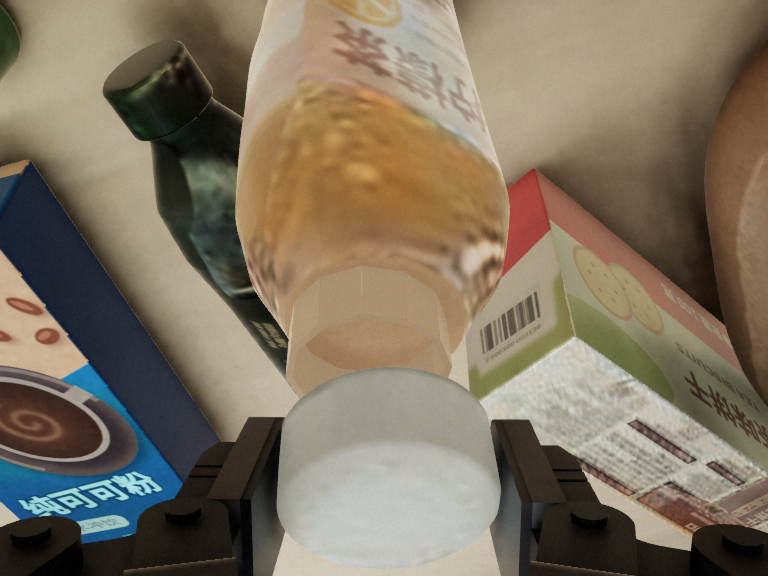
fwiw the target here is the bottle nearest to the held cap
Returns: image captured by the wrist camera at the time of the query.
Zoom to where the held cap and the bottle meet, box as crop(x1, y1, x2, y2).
crop(220, 196, 600, 576)
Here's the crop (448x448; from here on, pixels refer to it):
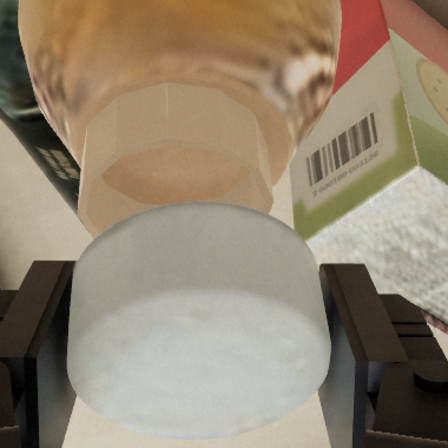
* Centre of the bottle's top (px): [175, 208]
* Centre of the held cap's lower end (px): [194, 282]
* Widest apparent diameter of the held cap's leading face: 245 px
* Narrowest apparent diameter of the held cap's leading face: 154 px
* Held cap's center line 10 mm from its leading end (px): [197, 335]
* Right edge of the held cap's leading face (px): [317, 277]
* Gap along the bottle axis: 15 mm
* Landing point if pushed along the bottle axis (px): [193, 209]
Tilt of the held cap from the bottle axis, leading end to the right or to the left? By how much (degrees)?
Left, 1.7°
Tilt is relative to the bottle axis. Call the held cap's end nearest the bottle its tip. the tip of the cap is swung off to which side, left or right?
left
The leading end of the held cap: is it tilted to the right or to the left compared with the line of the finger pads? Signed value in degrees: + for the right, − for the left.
-3.6
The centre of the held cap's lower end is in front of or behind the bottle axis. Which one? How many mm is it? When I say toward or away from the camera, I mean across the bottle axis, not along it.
0 mm
